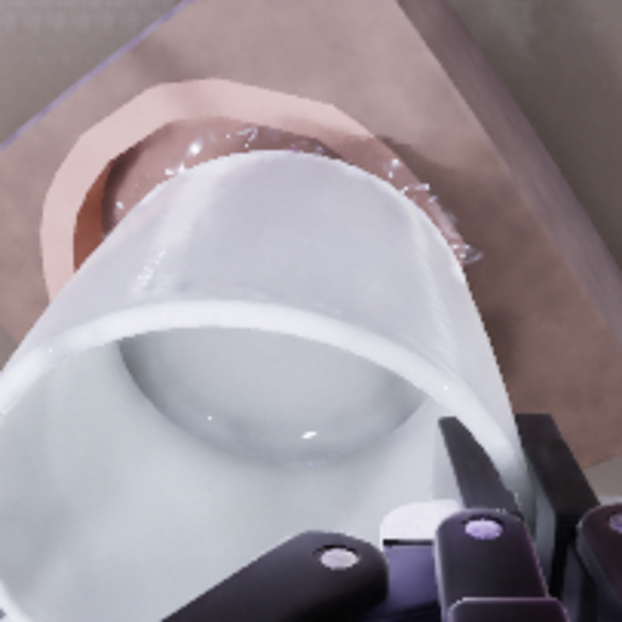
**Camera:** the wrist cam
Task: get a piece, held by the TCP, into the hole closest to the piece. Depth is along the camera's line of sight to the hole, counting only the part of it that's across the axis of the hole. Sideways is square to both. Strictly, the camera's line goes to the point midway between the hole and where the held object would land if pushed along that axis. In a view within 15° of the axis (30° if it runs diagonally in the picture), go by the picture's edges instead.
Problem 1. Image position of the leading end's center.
(285, 309)
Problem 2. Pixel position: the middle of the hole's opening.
(243, 291)
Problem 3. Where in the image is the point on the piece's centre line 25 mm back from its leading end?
(273, 382)
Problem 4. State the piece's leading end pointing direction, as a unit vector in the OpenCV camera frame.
[0.07, -0.61, 0.79]
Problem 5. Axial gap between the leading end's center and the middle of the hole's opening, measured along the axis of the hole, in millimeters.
13.8 mm
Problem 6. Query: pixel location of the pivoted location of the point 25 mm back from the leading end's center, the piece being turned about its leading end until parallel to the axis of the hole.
(257, 381)
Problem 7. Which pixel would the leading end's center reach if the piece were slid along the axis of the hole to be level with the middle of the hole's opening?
(299, 275)
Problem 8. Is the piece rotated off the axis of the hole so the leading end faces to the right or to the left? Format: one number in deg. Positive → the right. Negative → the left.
-6
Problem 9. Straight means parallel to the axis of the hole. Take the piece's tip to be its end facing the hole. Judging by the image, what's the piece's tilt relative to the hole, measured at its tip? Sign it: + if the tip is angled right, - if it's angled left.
-6°
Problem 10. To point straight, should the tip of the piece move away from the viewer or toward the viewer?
toward
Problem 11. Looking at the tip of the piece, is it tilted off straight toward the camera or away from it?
Away
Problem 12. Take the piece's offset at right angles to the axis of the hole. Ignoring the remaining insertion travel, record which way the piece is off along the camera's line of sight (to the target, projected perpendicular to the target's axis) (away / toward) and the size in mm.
Toward, 9.6 mm
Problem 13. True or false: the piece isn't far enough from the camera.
True
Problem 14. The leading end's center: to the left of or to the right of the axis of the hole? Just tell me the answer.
right
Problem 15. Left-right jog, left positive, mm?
9.7 mm
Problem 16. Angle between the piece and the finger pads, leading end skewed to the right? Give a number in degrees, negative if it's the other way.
5
